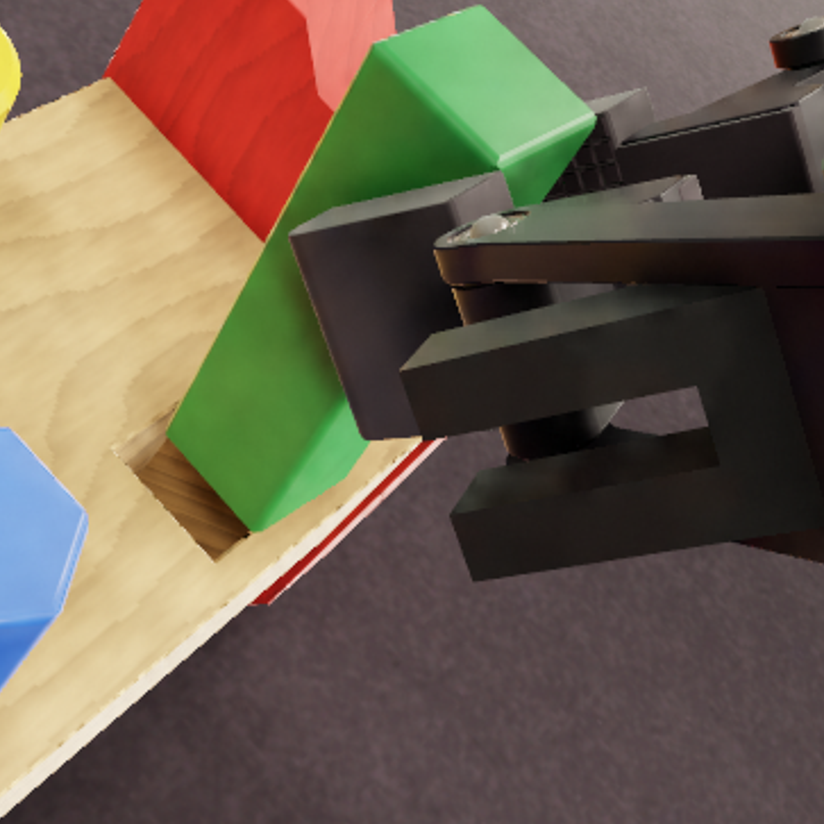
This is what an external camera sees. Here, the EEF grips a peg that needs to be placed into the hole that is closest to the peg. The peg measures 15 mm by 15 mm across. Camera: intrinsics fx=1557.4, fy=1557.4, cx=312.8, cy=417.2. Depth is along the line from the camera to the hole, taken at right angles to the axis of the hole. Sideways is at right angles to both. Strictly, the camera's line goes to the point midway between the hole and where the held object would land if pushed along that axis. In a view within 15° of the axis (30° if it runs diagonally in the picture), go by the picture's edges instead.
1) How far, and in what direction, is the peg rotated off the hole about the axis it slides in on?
5 degrees clockwise
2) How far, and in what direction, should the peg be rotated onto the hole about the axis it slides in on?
5 degrees counterclockwise
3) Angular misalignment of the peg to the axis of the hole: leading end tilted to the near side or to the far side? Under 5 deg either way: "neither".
neither
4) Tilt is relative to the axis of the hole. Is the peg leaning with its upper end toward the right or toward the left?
Its upper end is leaning toward the left.
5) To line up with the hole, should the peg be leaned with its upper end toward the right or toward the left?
Its upper end should be leaned toward the right.
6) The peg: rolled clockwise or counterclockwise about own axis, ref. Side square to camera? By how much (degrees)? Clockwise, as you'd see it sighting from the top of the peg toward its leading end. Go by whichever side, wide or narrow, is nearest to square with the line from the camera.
Clockwise, 21 deg
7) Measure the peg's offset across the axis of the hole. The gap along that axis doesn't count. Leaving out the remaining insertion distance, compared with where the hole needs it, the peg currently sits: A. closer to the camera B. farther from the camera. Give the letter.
B
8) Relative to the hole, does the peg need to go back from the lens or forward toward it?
Forward toward the lens, 1.9 mm.
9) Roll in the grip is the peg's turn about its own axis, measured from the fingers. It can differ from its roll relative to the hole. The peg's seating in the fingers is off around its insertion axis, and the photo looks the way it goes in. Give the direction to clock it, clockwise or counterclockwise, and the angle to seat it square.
counterclockwise, 3°
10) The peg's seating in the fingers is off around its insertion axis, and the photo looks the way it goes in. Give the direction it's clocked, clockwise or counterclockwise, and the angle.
clockwise, 3°
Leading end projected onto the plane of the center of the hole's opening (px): (240, 473)
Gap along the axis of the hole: 3.5 mm
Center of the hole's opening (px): (212, 468)
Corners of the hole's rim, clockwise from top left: (113, 448), (209, 382), (305, 487), (214, 560)
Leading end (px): (254, 457)
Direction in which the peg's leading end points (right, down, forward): [-0.38, 0.58, 0.72]
